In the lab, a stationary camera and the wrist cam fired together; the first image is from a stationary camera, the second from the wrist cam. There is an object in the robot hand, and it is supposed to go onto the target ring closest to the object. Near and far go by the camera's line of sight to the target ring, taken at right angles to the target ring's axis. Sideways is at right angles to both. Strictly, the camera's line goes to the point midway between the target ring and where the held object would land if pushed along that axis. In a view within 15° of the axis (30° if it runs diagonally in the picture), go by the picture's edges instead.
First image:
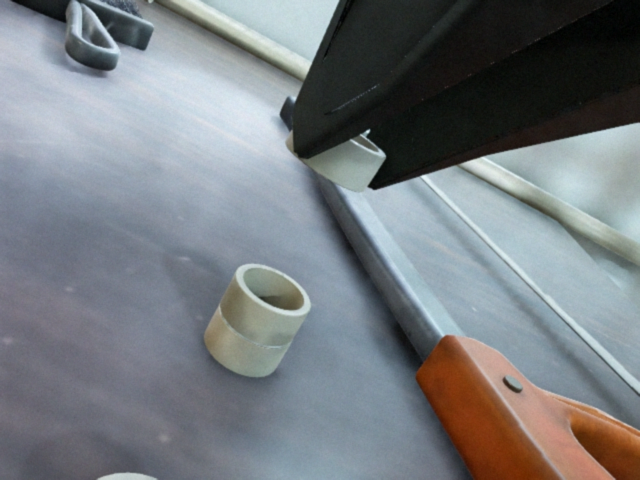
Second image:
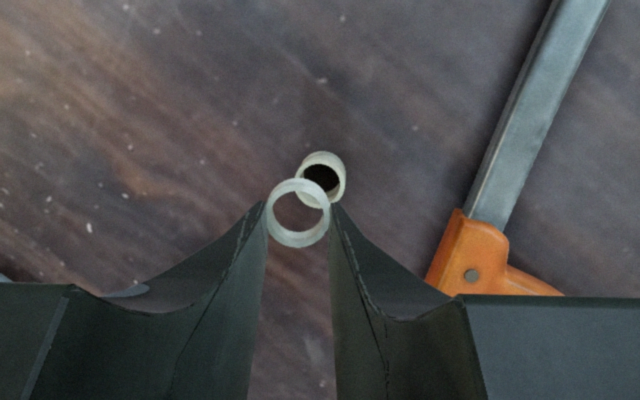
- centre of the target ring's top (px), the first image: (274, 288)
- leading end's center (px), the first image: (324, 166)
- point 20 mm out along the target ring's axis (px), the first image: (310, 223)
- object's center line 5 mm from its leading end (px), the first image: (336, 148)
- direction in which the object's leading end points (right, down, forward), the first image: [-0.52, 0.80, 0.29]
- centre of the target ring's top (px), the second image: (319, 184)
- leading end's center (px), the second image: (298, 208)
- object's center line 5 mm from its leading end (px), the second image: (297, 212)
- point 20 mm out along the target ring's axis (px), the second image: (314, 197)
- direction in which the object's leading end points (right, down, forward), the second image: [-0.01, -0.28, 0.96]
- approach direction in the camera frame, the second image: [0.08, -0.28, 0.96]
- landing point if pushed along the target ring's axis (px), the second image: (308, 182)
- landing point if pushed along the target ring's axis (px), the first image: (259, 286)

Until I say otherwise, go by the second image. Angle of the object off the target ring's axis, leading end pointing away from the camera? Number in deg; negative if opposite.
2.2

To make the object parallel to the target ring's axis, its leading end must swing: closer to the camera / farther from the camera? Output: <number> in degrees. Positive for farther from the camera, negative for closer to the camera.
-2.2

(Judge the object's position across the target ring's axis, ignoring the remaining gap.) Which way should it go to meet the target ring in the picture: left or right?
Right

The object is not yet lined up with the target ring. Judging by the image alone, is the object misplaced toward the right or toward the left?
Toward the left

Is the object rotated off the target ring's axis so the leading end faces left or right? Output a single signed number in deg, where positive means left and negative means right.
4.7

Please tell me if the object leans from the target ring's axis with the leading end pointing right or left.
left
